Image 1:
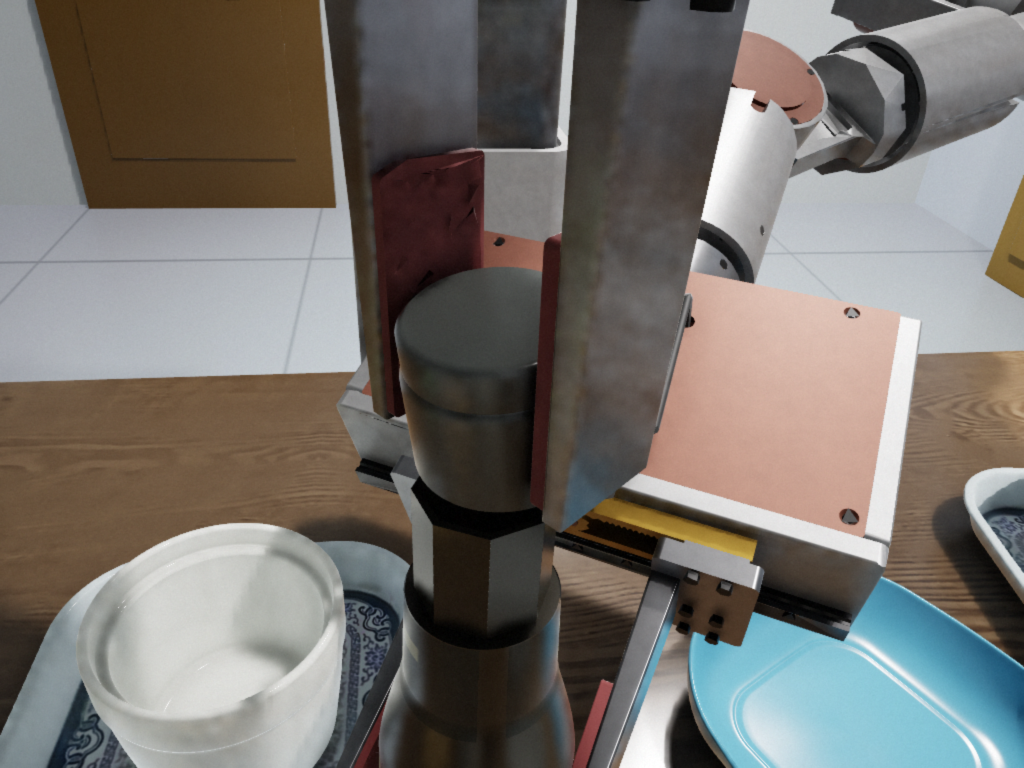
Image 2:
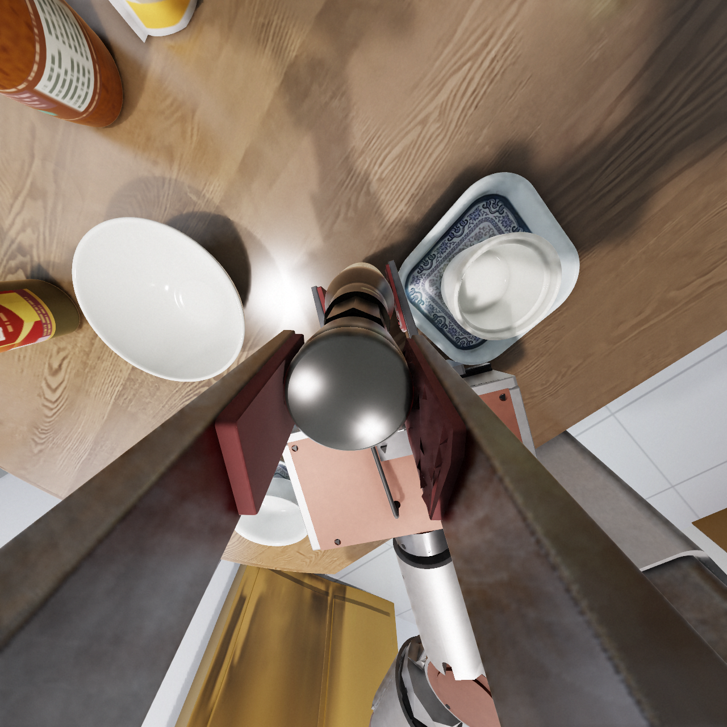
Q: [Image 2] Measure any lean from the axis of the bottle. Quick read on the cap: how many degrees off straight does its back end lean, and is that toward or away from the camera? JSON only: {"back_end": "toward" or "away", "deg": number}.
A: {"back_end": "toward", "deg": 8}

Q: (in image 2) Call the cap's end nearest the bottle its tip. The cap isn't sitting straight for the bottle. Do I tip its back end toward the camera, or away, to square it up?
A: Away

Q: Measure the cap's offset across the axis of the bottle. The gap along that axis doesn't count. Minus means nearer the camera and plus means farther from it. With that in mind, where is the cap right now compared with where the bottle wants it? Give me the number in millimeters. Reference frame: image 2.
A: +4.3 mm

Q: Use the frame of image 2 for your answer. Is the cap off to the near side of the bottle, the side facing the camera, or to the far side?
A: far

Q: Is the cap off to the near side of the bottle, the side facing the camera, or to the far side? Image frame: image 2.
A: far
